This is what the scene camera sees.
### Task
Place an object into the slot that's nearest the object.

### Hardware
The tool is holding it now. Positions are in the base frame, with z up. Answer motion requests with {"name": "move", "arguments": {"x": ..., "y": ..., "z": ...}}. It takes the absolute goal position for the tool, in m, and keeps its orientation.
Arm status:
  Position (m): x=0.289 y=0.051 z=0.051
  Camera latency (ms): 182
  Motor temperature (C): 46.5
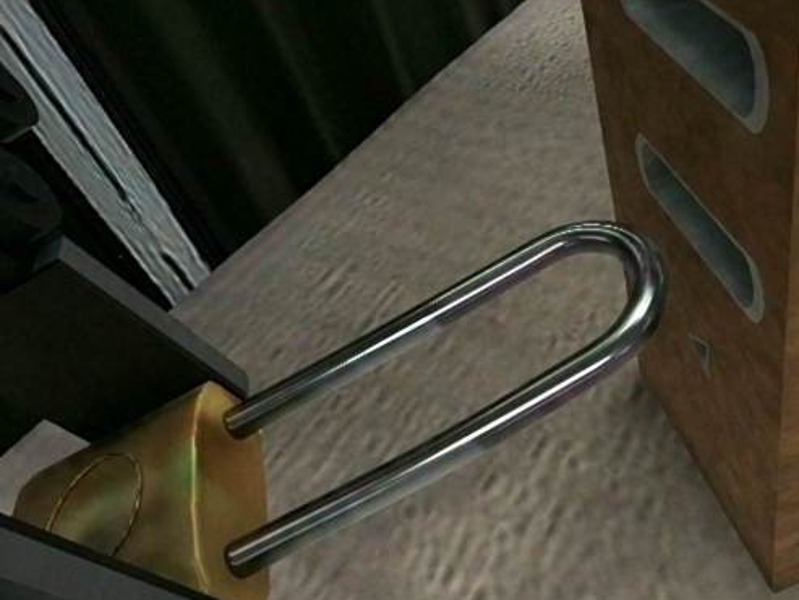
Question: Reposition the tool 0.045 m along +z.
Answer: {"name": "move", "arguments": {"x": 0.289, "y": 0.051, "z": 0.096}}
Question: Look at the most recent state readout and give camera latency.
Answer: 182 ms
